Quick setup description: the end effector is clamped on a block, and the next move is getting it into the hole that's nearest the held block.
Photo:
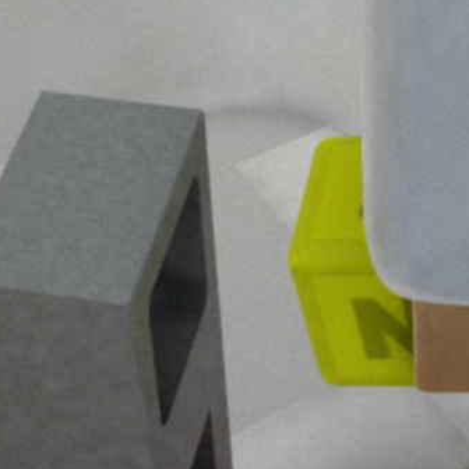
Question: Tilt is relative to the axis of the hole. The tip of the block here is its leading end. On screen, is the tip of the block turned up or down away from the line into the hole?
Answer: down

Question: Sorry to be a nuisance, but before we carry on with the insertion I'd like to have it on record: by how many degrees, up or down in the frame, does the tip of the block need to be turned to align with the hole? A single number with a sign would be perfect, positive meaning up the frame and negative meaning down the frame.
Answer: +8°

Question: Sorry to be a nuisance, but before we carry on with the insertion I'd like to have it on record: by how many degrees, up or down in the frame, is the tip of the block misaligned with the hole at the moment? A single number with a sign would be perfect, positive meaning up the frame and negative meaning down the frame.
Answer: -8°

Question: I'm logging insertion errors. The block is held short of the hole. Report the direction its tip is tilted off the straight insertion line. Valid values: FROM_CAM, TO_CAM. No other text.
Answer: FROM_CAM

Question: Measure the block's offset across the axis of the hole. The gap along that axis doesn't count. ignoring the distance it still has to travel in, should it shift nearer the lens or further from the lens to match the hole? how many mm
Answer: further from the lens, 13.6 mm

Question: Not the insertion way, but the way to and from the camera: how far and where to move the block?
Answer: 13.6 mm farther from the camera

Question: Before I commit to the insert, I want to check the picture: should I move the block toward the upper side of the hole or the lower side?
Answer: Move it toward the lower side in the picture.
